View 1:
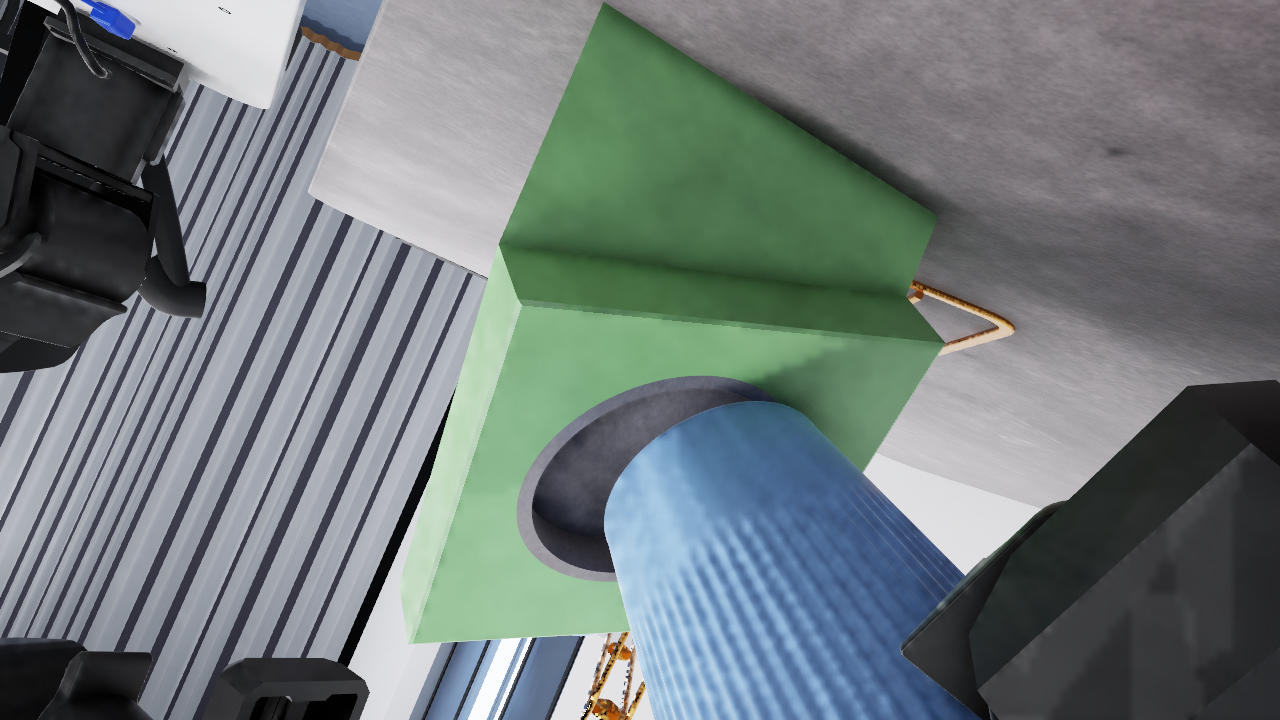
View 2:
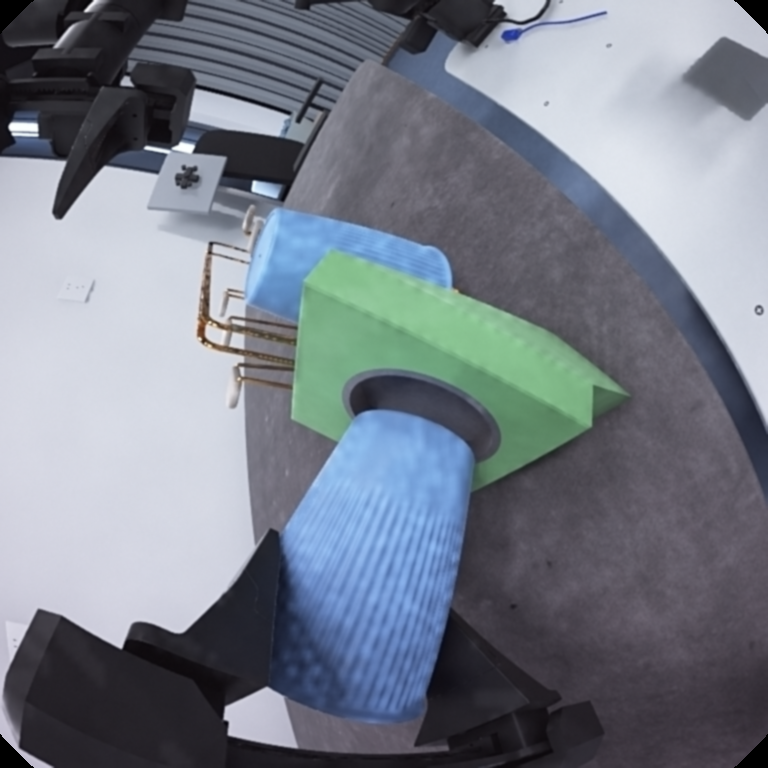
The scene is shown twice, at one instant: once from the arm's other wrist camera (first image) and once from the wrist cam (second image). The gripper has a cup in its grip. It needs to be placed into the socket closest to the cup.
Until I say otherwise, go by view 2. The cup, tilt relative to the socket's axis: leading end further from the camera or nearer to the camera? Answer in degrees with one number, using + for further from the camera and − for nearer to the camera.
-3

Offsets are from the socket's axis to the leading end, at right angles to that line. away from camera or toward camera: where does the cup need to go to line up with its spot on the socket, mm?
toward camera, 12.8 mm

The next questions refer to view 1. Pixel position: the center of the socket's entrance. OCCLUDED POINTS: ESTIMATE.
(660, 487)

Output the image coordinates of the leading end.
(712, 487)

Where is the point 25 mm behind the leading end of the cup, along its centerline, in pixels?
(757, 565)

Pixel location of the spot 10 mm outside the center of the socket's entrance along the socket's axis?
(673, 518)

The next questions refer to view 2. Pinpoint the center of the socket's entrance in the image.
(418, 425)

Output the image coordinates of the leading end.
(413, 443)

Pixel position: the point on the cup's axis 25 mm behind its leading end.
(394, 494)

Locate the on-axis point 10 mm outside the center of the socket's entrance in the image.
(410, 445)

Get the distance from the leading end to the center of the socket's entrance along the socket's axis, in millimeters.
2.6

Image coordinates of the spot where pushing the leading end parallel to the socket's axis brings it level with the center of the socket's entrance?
(415, 438)

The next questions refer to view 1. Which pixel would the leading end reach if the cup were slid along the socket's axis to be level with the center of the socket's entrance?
(709, 479)
